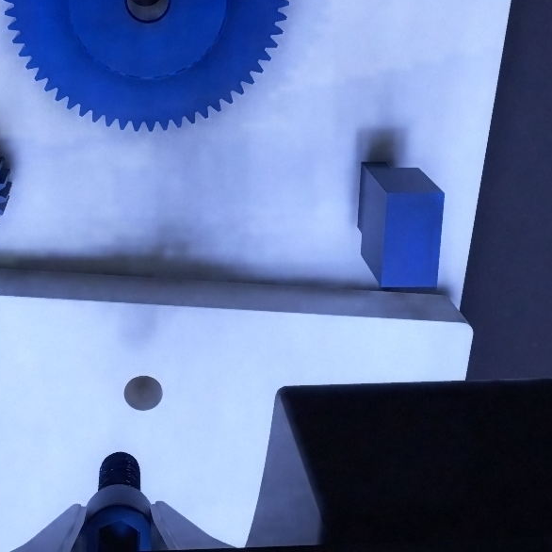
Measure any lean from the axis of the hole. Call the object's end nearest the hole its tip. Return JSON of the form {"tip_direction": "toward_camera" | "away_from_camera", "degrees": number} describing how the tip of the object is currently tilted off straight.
{"tip_direction": "away_from_camera", "degrees": 15}

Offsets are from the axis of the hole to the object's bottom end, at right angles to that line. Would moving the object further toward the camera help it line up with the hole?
No

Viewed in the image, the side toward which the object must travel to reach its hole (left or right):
Right
